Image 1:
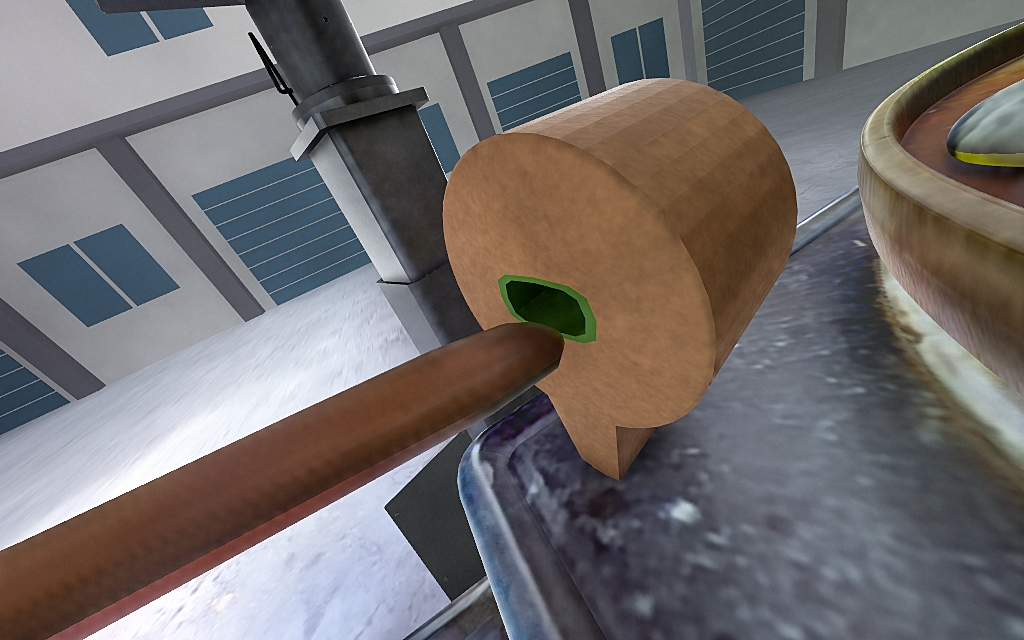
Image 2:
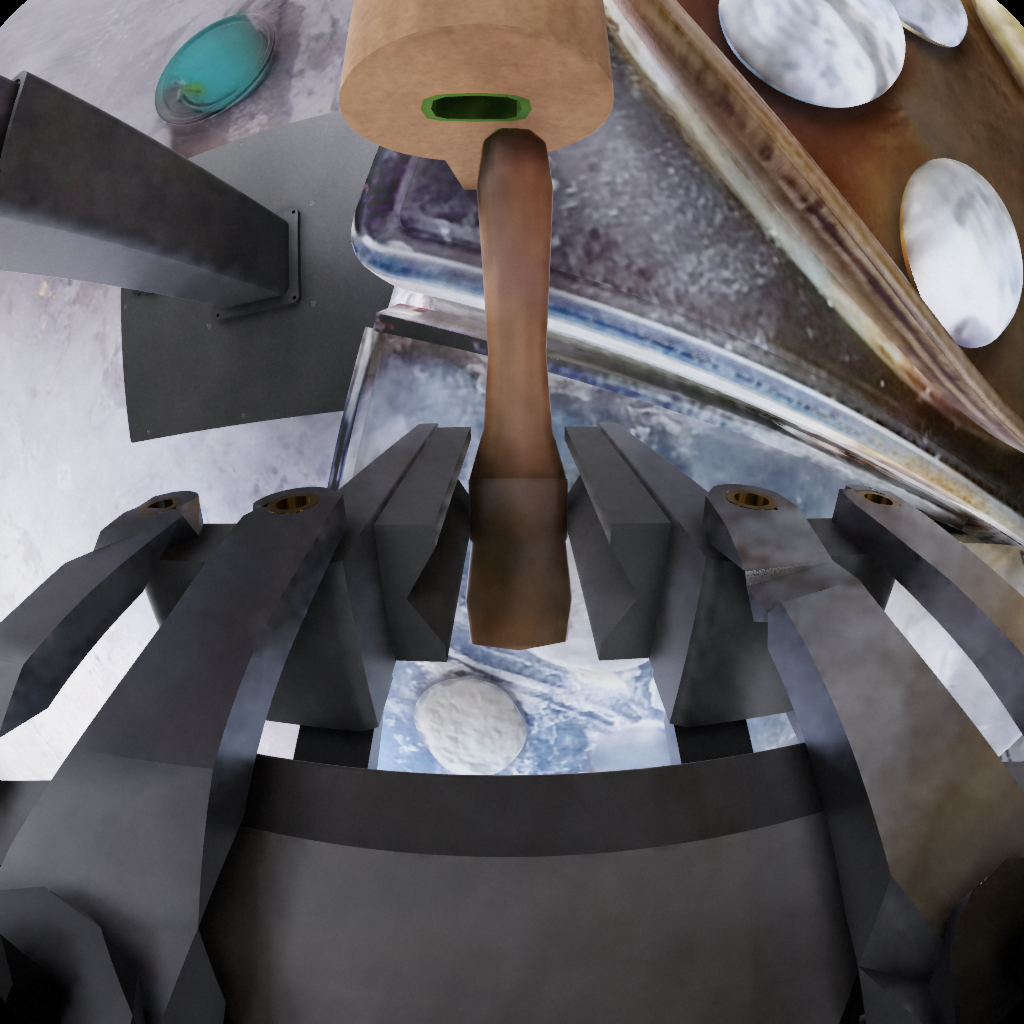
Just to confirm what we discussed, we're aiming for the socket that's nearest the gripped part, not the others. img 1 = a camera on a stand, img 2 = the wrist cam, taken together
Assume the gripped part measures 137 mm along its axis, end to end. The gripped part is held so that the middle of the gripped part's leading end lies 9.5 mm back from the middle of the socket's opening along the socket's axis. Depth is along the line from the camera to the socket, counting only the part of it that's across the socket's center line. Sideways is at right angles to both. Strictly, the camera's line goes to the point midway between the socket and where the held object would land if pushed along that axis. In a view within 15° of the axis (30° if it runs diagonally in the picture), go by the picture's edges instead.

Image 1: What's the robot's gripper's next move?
Swing the gripped part's tail end 12 degrees down in the image and 8 degrees away from the camera, pivoting on its leading end. Move the gripped part 5.4 mm up in the image and 9.3 mm away from the camera. Then slide it straight in.
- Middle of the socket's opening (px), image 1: (542, 307)
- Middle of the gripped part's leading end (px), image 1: (547, 334)
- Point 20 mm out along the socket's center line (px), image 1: (483, 355)
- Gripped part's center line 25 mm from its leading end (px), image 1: (443, 386)
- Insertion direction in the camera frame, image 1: [0.69, -0.55, 0.47]
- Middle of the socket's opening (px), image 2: (476, 107)
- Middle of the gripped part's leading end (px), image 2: (514, 131)
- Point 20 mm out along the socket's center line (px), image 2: (475, 164)
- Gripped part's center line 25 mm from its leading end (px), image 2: (515, 196)
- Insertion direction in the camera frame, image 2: [-0.01, -0.97, -0.26]
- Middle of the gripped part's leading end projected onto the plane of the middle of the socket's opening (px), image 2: (513, 105)
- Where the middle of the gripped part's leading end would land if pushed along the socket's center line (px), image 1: (575, 309)
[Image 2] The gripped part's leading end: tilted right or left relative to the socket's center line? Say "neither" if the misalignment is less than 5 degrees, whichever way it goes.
neither
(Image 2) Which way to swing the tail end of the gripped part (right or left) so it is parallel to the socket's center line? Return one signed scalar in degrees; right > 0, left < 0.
0
